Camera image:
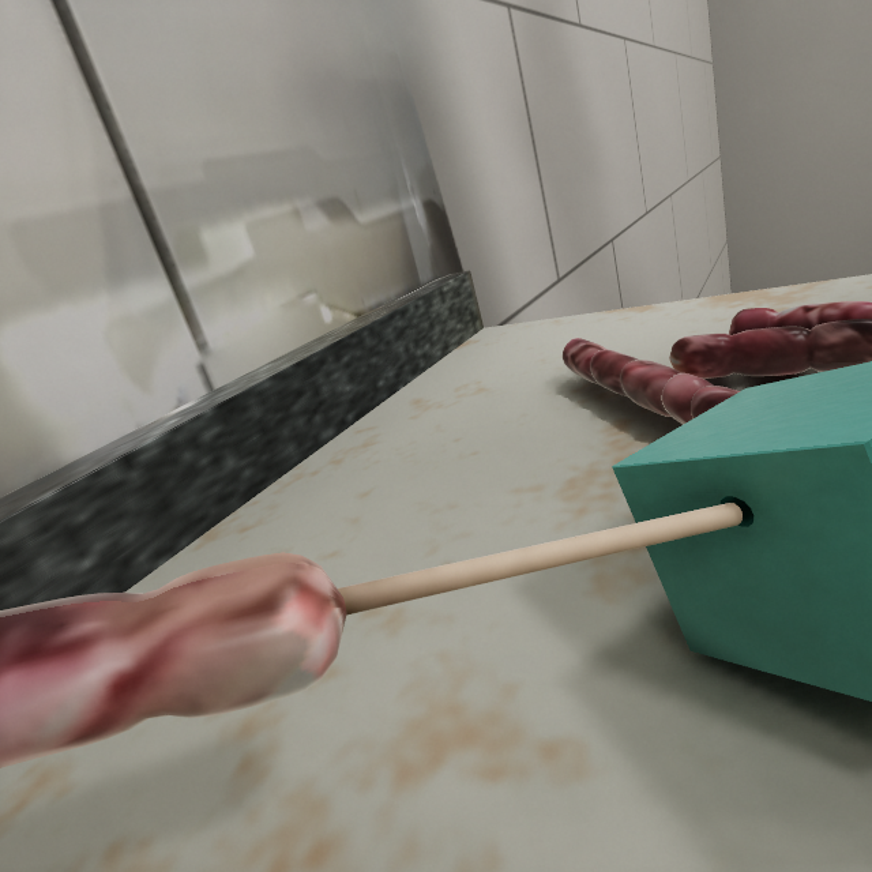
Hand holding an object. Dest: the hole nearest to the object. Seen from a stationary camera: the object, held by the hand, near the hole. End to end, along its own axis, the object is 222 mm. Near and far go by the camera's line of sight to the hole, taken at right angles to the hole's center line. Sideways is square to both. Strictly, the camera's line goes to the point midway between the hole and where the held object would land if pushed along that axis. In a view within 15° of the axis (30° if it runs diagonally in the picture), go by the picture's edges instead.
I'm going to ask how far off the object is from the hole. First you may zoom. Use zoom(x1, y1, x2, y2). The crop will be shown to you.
zoom(610, 410, 830, 630)
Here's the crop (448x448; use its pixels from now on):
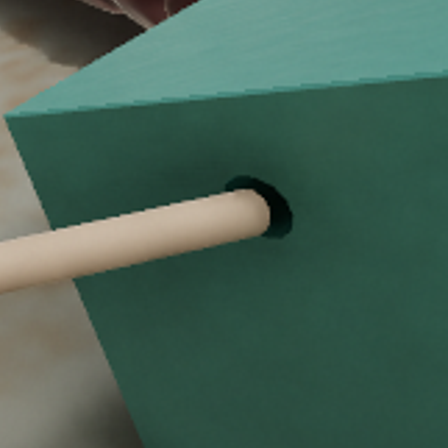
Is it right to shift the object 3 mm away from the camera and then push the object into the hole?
Not yet. Tilt the object's tail end 17 deg down in the image, pivoting on its leading end. Then make that move, and guide it straight in.
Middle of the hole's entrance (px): (257,207)
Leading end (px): (256,210)
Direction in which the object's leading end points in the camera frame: [0.95, -0.16, 0.27]
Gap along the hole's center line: 3 mm
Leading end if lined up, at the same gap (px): (237,221)
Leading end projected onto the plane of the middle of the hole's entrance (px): (276,196)
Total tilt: 17 deg
